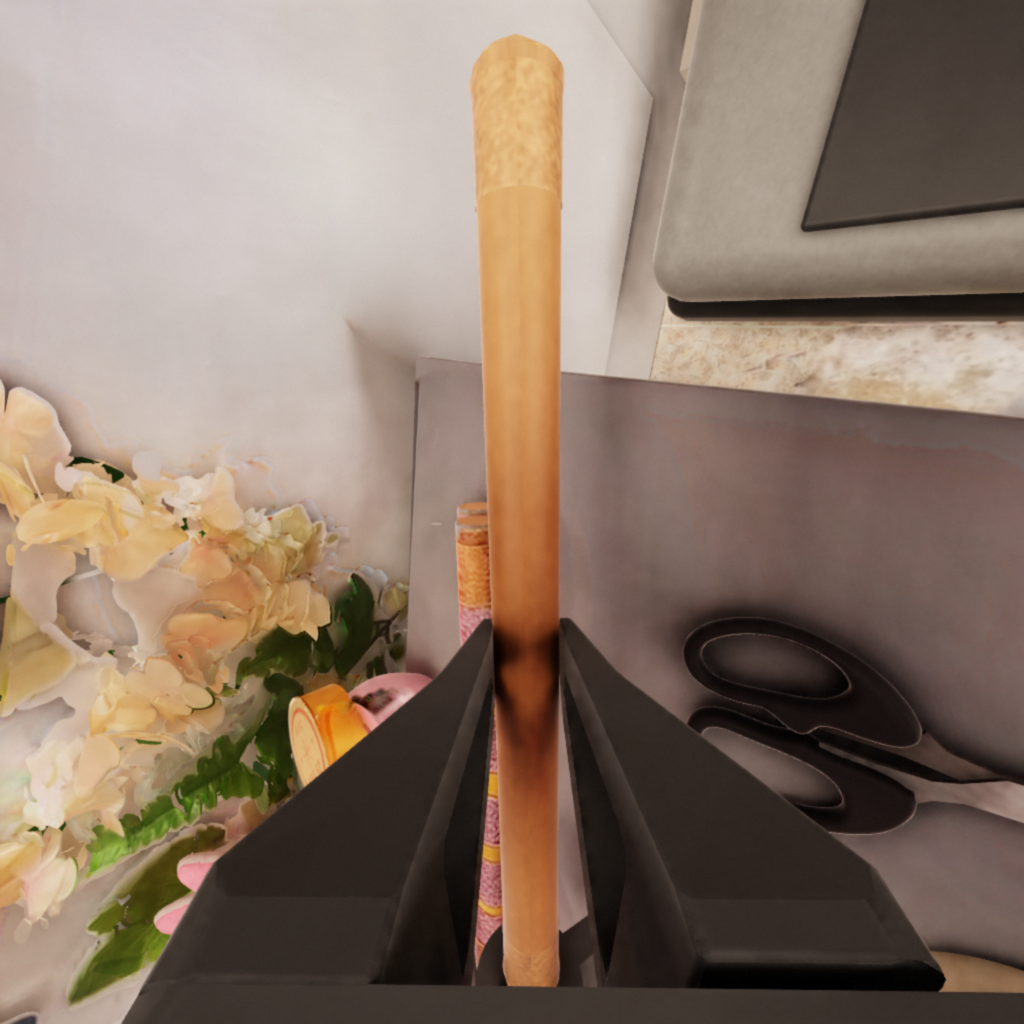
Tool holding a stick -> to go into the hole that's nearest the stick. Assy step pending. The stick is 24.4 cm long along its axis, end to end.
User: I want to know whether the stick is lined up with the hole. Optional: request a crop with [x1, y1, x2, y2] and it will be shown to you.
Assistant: [360, 744, 640, 1024]
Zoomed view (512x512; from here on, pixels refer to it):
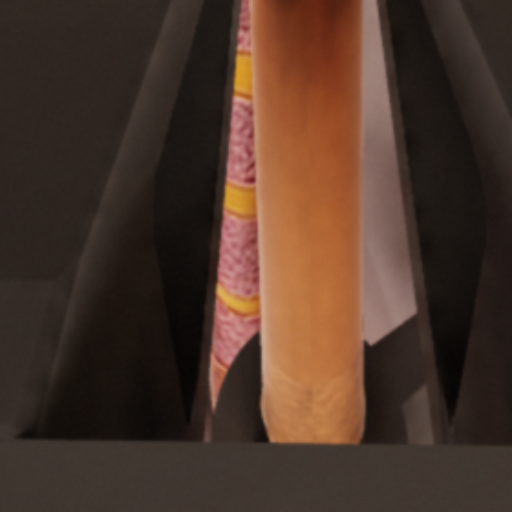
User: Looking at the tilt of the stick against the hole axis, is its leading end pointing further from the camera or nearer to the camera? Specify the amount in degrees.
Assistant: 0.8° further
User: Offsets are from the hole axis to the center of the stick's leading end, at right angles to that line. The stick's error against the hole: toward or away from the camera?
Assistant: Away
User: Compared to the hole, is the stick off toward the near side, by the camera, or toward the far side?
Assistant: Toward the far side, 2.1 mm.
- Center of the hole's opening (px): (308, 429)
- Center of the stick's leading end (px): (313, 411)
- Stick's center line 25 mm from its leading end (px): (311, 309)
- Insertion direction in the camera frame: [0.02, 0.98, 0.21]
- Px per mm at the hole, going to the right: 5.6
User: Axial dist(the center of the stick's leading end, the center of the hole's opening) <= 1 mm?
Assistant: Yes
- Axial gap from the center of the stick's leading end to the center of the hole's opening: 0.6 mm
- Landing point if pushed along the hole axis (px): (313, 414)
